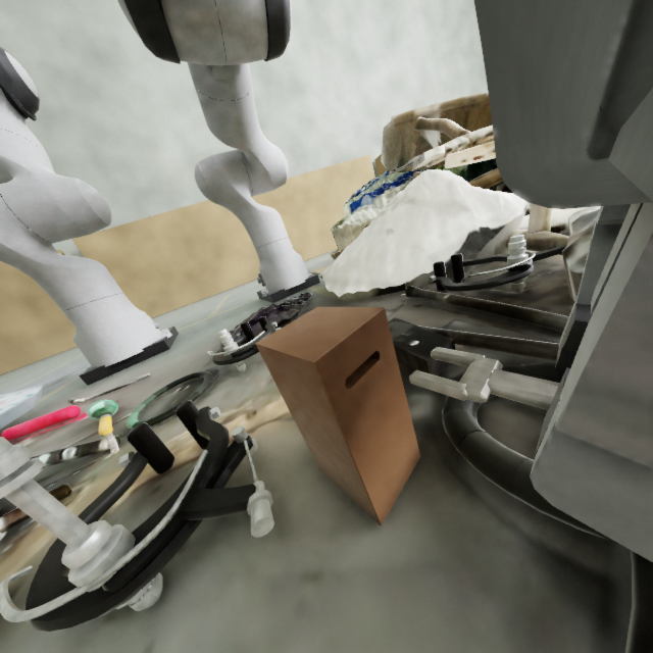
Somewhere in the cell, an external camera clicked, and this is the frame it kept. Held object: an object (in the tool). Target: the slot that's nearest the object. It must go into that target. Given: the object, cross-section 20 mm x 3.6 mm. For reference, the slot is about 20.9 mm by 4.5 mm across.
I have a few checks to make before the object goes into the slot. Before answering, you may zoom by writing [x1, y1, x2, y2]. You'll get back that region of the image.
[300, 190, 600, 490]
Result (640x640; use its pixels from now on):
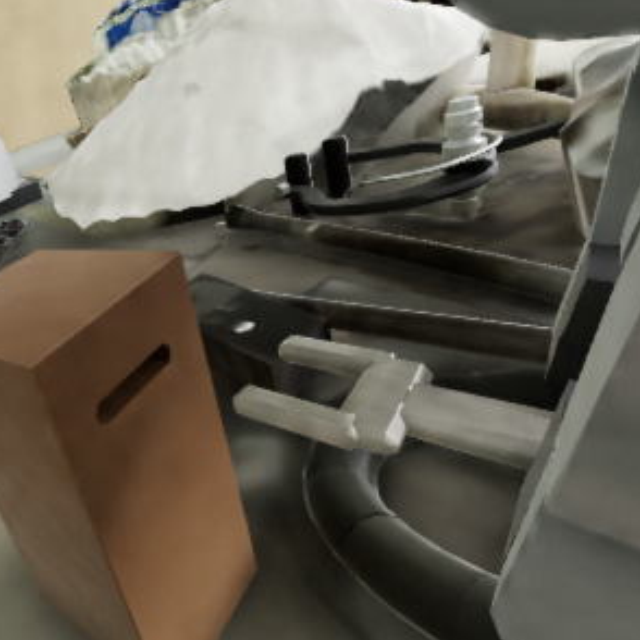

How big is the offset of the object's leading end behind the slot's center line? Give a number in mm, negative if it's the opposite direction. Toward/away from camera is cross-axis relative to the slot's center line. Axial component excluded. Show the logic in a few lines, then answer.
Leading end at (261, 370), slot at (136, 381)
Gap along the axis ≈ 17.9 mm
Pushed straight in, it lands at (165, 351)
Its miss has a component of 22.3 px away from the viewer
Scale that way ≈ 3.4 px/mm
Offset = 22.3 / 3.4 = 6.6 mm
Answer: 6.6

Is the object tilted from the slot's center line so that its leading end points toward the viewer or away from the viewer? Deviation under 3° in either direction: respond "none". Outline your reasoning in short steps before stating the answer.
If it were straight, the object would be seen about 66° from end-on
It's seen about 67° from end-on
Its rear end leans 67 - 66 = 1° away from the viewer, so its leading end points toward the viewer
Answer: none

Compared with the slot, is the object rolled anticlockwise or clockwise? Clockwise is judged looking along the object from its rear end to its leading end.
clockwise
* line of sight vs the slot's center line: 52°
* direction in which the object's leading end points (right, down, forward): [-0.66, -0.12, 0.74]
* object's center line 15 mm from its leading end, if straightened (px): (374, 393)
